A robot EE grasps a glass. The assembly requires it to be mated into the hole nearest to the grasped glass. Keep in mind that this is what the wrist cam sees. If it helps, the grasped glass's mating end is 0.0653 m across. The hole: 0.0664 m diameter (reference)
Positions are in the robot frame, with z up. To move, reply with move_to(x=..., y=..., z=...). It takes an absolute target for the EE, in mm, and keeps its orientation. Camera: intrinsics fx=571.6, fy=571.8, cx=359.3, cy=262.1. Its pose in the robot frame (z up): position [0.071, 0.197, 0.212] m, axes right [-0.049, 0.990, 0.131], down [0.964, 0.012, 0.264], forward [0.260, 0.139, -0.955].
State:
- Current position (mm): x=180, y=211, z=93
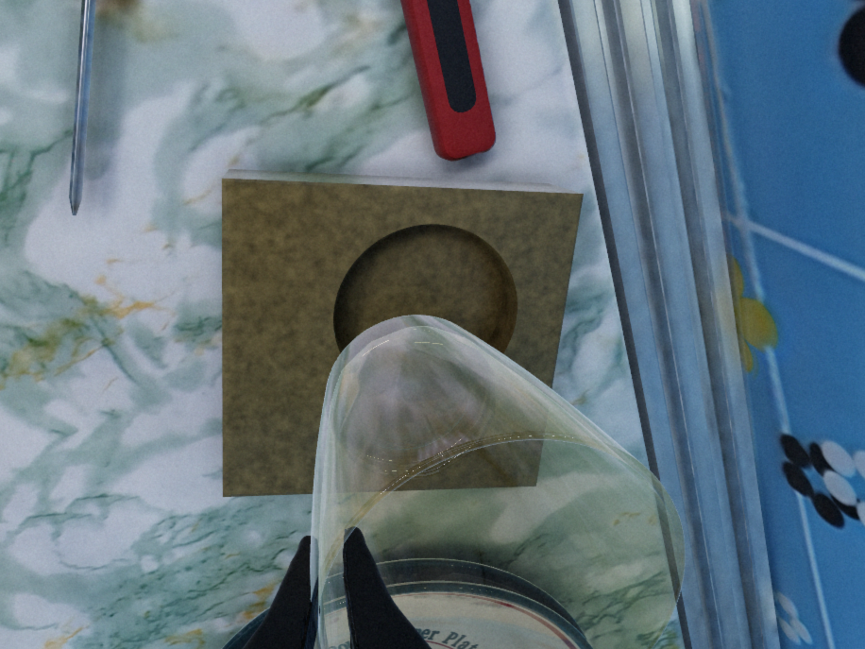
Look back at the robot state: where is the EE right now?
x=180, y=211, z=93
